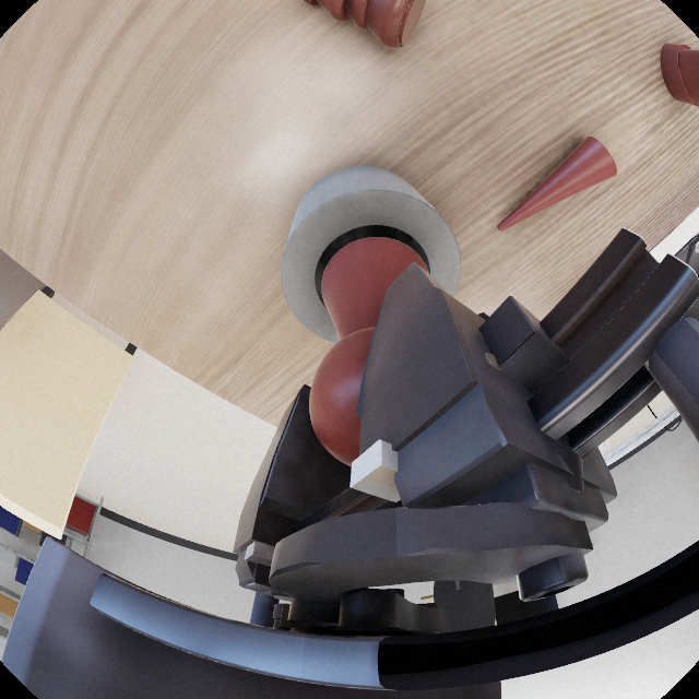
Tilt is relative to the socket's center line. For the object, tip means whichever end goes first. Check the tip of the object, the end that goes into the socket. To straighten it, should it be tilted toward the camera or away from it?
Toward the camera
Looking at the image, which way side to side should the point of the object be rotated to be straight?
Left
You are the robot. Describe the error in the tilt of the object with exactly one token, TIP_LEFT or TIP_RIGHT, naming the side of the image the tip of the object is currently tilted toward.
TIP_RIGHT
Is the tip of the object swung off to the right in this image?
Yes.
